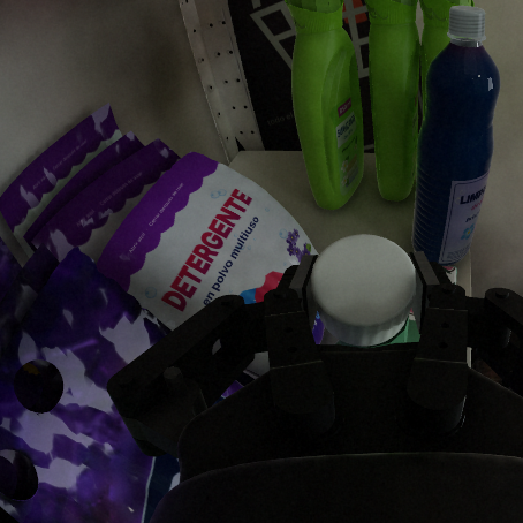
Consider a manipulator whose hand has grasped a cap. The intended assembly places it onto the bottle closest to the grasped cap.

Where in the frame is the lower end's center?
(363, 304)

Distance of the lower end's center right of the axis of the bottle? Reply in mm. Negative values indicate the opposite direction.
-3

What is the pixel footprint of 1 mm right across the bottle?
2.0

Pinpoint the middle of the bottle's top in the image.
(370, 313)

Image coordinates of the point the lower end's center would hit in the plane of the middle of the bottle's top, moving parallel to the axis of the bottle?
(364, 312)

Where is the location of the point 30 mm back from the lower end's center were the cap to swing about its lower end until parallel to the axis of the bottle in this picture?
(359, 265)

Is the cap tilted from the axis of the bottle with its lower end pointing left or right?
left

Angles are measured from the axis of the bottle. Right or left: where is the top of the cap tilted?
right

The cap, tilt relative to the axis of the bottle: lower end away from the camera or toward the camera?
away

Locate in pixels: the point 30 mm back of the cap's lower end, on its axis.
(364, 280)

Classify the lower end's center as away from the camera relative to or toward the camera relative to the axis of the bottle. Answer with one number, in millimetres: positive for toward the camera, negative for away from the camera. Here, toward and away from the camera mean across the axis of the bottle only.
0
